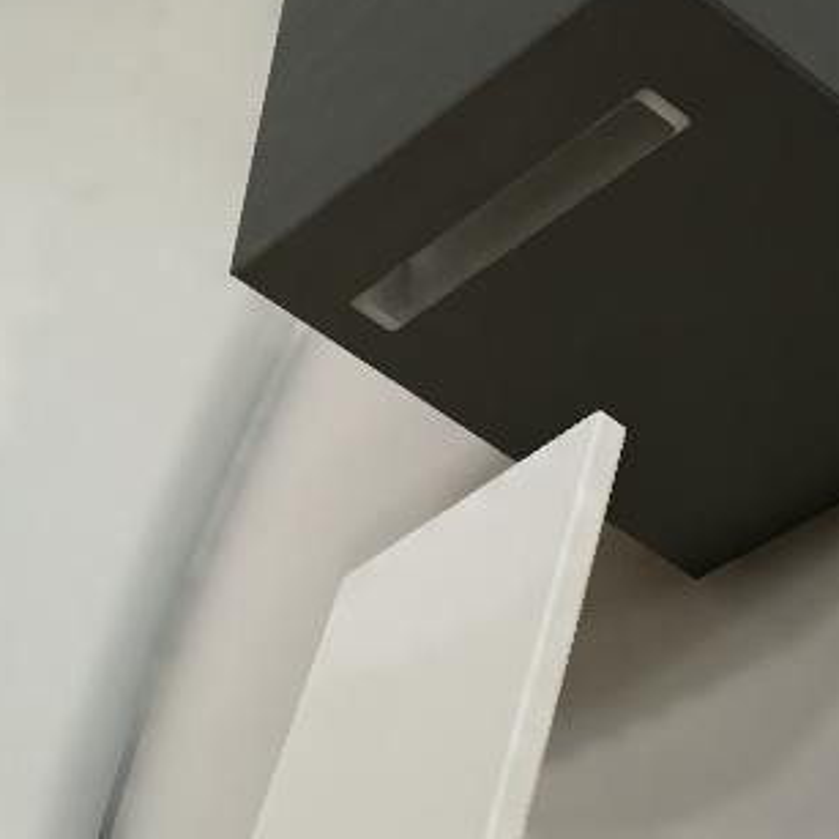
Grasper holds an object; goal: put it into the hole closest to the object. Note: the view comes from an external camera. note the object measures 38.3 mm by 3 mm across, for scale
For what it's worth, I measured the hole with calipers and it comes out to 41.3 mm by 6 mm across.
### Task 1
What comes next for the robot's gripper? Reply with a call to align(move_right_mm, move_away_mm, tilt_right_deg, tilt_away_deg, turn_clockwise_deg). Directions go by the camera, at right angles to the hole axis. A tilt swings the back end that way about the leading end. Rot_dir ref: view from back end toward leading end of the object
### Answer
align(1.1, 2.5, 10, 1, 5)
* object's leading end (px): [477, 502]
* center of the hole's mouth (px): [511, 217]
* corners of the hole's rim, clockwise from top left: [359, 296], [635, 96], [678, 129], [400, 324]
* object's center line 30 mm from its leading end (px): [391, 783]
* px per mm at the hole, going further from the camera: 6.9
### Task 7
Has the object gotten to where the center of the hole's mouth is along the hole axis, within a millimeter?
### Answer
no
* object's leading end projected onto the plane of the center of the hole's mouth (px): [501, 199]
